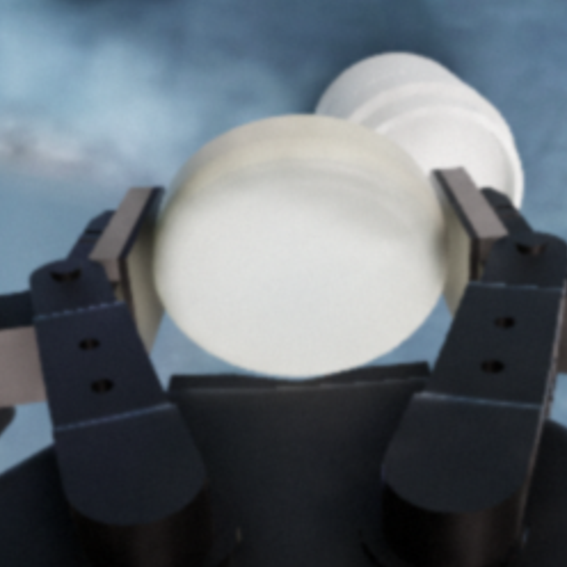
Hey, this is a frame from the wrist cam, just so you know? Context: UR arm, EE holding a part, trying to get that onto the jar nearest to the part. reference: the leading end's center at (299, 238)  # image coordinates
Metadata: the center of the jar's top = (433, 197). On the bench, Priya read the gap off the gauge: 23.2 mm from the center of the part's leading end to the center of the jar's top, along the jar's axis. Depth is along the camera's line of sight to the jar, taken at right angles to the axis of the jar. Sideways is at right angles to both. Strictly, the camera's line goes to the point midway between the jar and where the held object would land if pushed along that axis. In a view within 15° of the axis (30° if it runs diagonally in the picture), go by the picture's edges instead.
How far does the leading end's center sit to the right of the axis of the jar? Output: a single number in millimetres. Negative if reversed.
-29.1

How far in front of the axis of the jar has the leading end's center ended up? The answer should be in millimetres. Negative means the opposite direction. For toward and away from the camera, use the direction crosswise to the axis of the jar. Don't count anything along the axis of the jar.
14.2

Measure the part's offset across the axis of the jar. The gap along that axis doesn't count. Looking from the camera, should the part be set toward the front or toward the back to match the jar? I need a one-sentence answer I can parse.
It should be set toward the back.

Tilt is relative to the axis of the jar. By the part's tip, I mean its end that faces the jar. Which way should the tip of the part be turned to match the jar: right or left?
Left

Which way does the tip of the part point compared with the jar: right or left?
Right

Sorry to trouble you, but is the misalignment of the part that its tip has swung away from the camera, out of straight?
No

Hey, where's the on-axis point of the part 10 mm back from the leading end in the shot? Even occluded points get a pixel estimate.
(300, 271)

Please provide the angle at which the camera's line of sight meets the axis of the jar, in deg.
27°

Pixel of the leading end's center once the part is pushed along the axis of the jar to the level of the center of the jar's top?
(292, 193)

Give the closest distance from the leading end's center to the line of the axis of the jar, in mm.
32.4 mm
